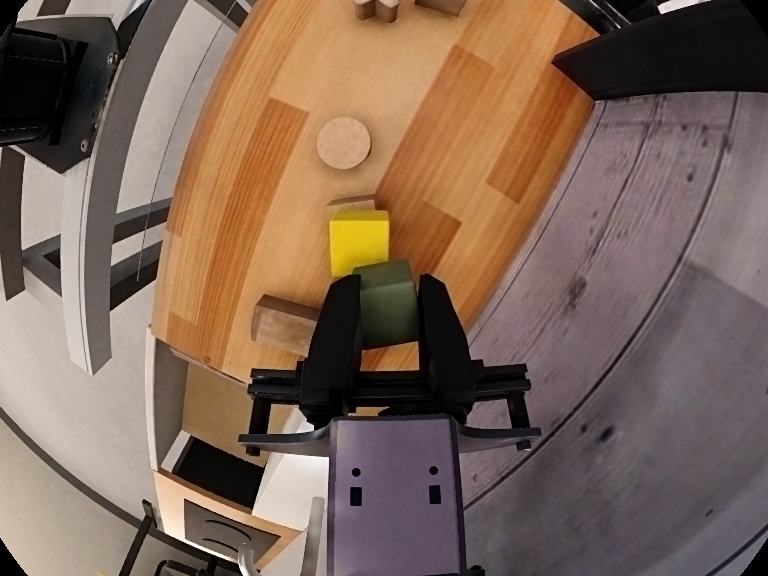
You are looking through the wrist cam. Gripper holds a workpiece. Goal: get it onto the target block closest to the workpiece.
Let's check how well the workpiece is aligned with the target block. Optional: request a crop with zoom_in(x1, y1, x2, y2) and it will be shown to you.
zoom_in(290, 180, 470, 360)
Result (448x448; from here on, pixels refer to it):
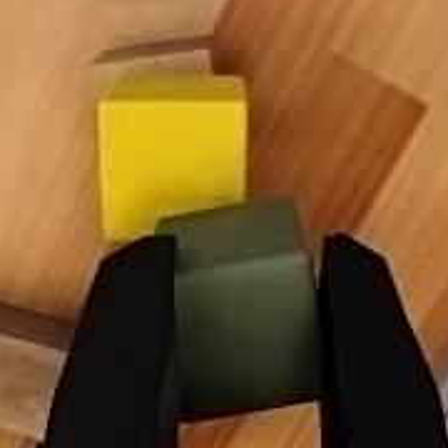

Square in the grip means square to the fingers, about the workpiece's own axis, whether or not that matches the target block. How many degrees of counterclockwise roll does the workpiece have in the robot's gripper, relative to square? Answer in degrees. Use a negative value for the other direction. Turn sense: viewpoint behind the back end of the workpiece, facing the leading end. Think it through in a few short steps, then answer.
Across its leading end, its midline runs from (170, 283) to (307, 259)
Square in the fingers, that would run from (168, 272) to (308, 270)
So it's rolled about 10° counterclockwise
Final answer: 10

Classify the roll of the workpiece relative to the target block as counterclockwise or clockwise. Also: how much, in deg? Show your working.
Across its leading end, its midline runs from (170, 283) to (307, 259)
Matched to the target block, that would run from (168, 271) to (308, 271)
So it's rolled about 11° counterclockwise
Final answer: Counterclockwise, 11°

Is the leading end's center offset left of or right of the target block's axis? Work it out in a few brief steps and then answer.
Leading end at (238, 271), target block at (173, 174)
Gap along the axis ≈ 3.6 mm
Pushed straight on, it lands at (238, 264)
Its miss has a component of 71.2 px right
Scale that way ≈ 5.25 px/mm
Offset = 71.2 / 5.25 = 13.6 mm
Final answer: Right

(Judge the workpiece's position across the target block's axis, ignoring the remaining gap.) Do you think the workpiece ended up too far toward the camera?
No

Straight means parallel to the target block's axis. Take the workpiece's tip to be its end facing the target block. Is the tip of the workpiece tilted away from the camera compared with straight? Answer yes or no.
no

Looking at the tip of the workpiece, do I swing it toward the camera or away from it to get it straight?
Away

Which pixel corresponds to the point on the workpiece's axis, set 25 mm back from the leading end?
(241, 338)

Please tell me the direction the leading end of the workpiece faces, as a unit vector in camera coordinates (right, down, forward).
[-0.01, -0.43, 0.90]

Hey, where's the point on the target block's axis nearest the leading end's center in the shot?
(171, 179)
